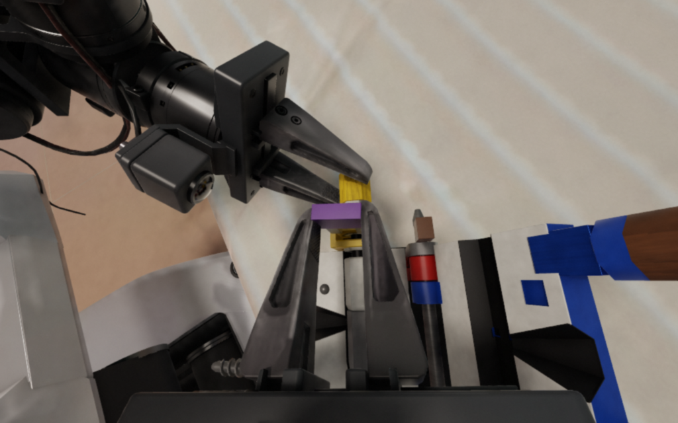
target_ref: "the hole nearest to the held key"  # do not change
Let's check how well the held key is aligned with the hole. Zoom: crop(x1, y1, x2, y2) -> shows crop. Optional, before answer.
crop(300, 190, 400, 290)
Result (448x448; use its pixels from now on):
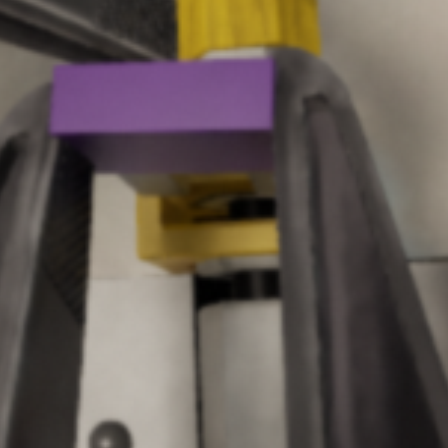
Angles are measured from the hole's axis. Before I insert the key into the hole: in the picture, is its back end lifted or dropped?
Lifted
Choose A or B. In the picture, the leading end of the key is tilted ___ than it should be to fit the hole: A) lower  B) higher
A
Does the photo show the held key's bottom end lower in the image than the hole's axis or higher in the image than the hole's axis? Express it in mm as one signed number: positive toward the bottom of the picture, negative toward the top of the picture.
-1.7
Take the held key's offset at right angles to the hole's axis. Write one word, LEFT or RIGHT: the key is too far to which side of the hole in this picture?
LEFT
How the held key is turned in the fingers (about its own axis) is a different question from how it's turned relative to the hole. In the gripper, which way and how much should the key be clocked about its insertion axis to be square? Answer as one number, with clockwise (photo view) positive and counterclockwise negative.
-6°
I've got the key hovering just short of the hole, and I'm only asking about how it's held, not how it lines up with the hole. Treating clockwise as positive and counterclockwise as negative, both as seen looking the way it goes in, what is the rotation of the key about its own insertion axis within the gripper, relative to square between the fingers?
6°
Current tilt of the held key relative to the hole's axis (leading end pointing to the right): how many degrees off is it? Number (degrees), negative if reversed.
1
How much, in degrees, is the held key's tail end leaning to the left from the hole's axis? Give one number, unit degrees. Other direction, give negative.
1
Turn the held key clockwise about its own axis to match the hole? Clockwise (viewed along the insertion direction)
No
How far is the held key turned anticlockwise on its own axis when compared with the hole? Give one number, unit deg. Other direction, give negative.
-3
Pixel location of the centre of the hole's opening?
[245, 202]
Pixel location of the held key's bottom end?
[228, 187]
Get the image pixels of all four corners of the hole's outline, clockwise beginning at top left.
[160, 186], [331, 174], [335, 219], [161, 229]
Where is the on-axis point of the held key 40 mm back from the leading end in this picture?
[165, 103]
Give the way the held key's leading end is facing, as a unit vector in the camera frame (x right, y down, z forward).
[0.21, 0.30, 0.93]
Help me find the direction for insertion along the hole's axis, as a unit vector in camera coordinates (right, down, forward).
[0.19, 0.24, 0.95]
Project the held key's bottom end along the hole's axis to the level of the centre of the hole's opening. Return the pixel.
[231, 191]
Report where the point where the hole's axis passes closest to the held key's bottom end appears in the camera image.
[242, 198]
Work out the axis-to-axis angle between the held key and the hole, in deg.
4°
